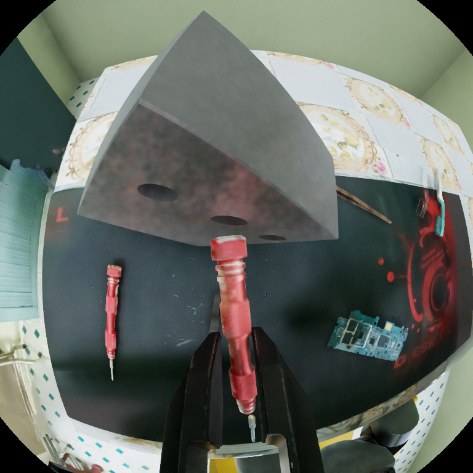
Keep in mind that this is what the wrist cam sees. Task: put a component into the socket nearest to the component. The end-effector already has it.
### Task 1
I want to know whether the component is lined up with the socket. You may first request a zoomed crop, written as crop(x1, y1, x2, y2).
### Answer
crop(140, 210, 320, 390)
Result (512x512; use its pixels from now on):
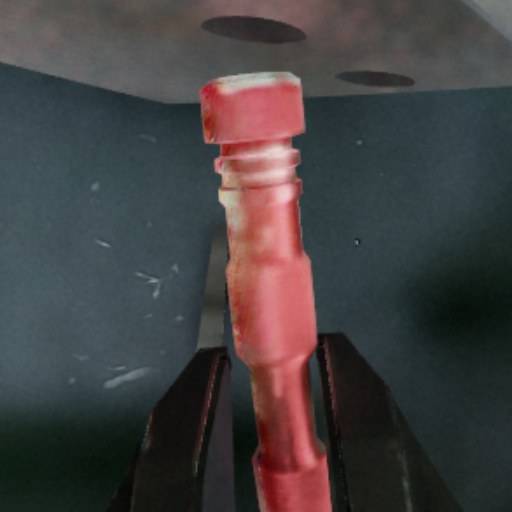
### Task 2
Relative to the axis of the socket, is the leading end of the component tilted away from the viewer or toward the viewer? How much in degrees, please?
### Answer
Toward, 6 deg
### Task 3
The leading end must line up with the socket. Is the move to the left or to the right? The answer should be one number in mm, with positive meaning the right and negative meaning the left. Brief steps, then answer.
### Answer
Leading end at (249, 76), socket at (254, 30)
Gap along the axis ≈ 7.5 mm
Pushed straight in, it lands at (255, 30)
Its miss has a component of 0.8 px to the right
Scale that way ≈ 6.31 px/mm
Offset = 0.8 / 6.31 = 0.1 mm
So: -0.1
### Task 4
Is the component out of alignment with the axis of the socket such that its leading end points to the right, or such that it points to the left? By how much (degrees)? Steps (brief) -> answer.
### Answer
Leading end at (249, 76)
50 mm back along its center line: (282, 382)
If it were straight, that would be at (216, 394)
The difference has a component of 65.9 px to the right
At about 6.32 px/mm, that's 65.9 / 6.32 = 10.4 mm
Its tail end leans asin(10.4 / 50) = 12° that way, so its leading end points to the left
So: Left, 12 deg
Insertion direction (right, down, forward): [0.10, -0.97, 0.20]
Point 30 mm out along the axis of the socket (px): (233, 222)
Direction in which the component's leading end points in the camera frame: [-0.10, -0.99, 0.09]
